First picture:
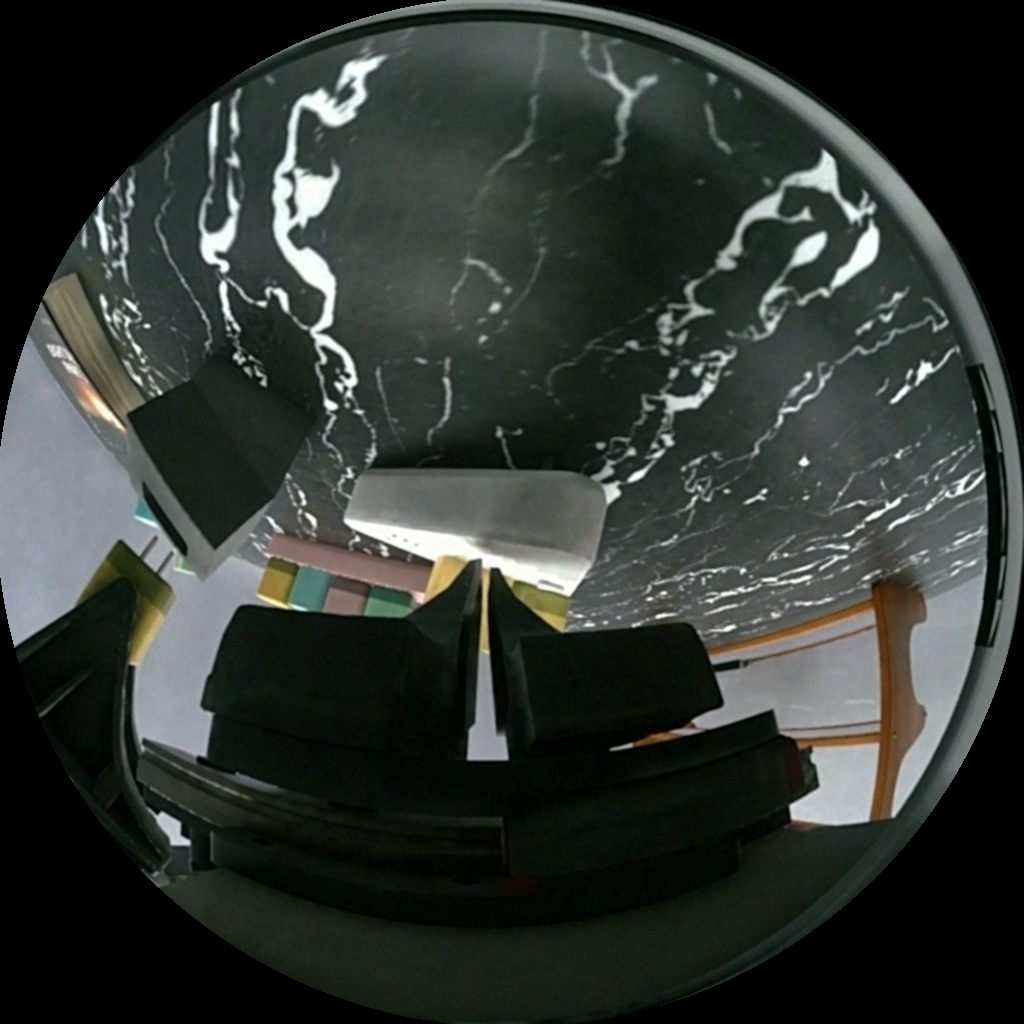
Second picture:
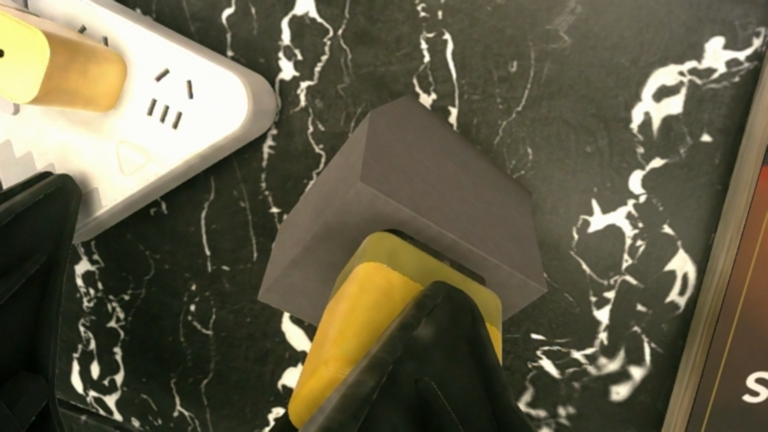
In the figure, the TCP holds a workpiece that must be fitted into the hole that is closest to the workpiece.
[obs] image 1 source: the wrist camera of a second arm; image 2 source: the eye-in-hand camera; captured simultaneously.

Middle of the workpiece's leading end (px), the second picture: (425, 254)
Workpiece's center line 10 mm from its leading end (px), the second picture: (421, 275)
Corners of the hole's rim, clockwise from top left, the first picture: (141, 476), (188, 544), (186, 559), (143, 498)
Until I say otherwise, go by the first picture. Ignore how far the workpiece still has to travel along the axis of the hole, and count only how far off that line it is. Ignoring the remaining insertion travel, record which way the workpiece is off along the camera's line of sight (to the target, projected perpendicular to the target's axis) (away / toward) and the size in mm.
Away, 11.6 mm
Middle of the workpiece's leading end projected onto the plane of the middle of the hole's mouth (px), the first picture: (170, 539)
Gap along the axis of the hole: 4.3 mm
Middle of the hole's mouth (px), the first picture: (163, 520)
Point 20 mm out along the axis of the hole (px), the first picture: (135, 545)
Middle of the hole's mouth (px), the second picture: (416, 277)
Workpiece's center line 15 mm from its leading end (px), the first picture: (149, 566)
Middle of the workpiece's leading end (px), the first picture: (165, 544)
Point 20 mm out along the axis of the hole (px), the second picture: (415, 328)
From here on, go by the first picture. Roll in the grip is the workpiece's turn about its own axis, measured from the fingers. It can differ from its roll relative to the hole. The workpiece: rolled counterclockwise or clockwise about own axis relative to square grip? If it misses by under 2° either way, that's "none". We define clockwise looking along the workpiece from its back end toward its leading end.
Counterclockwise
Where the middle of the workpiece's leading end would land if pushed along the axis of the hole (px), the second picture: (425, 243)
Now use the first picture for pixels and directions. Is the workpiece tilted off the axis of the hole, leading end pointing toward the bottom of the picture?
No
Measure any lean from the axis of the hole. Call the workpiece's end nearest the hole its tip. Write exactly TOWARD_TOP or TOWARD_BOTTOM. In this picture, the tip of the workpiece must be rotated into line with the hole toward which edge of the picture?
TOWARD_BOTTOM
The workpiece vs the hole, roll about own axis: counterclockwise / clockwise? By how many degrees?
6° counterclockwise
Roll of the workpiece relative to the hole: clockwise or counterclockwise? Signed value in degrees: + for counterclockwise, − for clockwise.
6
